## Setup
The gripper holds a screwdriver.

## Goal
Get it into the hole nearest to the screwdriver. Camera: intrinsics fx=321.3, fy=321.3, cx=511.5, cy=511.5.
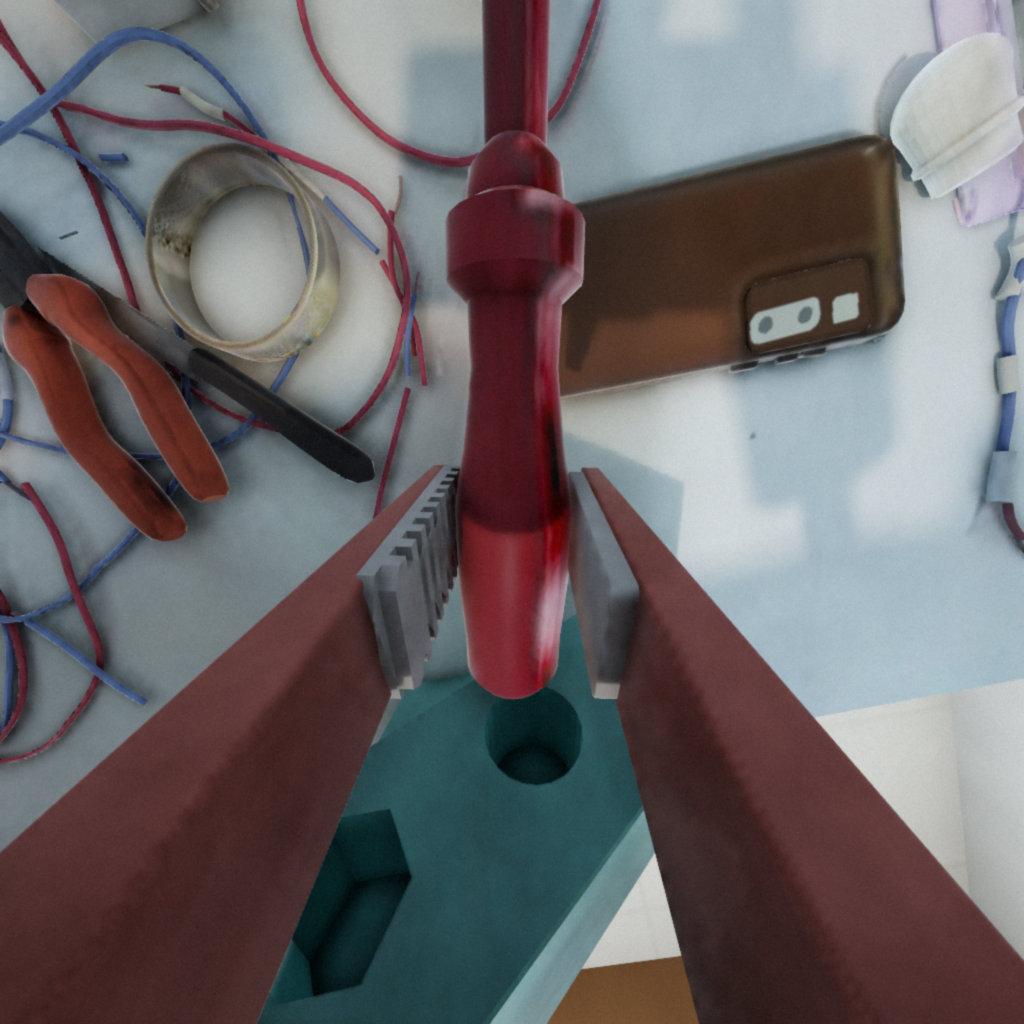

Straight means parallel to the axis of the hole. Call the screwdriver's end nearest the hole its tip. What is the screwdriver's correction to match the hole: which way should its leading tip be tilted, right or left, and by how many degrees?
Right, 2 degrees
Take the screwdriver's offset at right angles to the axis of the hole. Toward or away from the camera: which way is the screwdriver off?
Away from the camera
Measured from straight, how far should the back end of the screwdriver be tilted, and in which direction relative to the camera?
4°, toward the camera
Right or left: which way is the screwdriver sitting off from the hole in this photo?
left
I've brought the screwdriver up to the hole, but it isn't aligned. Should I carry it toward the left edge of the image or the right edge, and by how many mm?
The right edge, 5.1 mm
